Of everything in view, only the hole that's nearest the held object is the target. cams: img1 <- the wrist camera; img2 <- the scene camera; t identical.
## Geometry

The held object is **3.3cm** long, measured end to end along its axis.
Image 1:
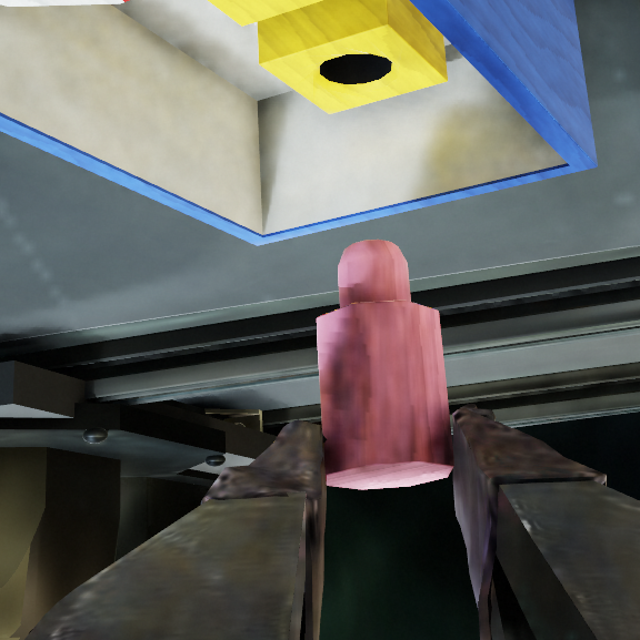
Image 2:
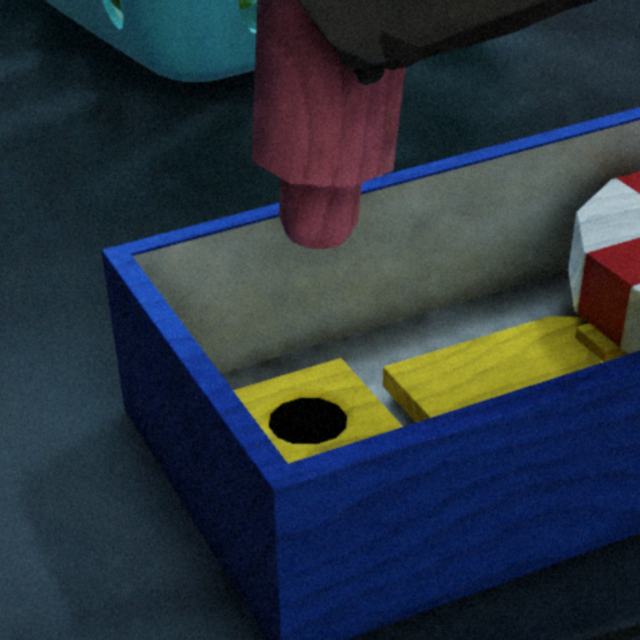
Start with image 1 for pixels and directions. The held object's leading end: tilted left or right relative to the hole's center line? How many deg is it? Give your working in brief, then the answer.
Leading end at x=370, y=249
30 mm back along its center line: x=387, y=454
If it were straight, that would be at x=386, y=457
The difference has a component of 1.3 px right
At about 7.37 px/mm, that's 1.3 / 7.37 = 0.2 mm
Its back end leans asin(0.2 / 30) = 0° that way
=> 0 deg

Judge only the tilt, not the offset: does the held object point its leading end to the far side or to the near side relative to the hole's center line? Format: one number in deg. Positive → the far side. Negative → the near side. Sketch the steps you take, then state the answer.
Leading end at x=370, y=249
30 mm back along its center line: x=387, y=454
If it were straight, that would be at x=386, y=457
The difference has a component of 2.2 px to the near side
At about 0.91 px/mm, that's 2.2 / 0.91 = 2.4 mm
Its back end leans asin(2.4 / 30) = 5° that way, so its leading end points to the far side
=> 5
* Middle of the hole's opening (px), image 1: x=356, y=73
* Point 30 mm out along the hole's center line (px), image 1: x=369, y=257
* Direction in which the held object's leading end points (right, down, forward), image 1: [-0.08, -0.92, 0.39]
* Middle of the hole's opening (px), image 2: x=307, y=415
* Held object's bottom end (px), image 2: x=317, y=235
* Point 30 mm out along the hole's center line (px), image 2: x=303, y=228
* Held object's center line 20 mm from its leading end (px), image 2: x=328, y=82
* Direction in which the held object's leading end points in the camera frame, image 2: [-0.01, 0.74, 0.67]
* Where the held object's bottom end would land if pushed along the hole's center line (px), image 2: x=319, y=416
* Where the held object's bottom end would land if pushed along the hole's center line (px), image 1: x=357, y=68

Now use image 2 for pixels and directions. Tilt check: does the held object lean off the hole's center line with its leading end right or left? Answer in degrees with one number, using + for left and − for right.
5

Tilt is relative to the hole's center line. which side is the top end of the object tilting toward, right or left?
right
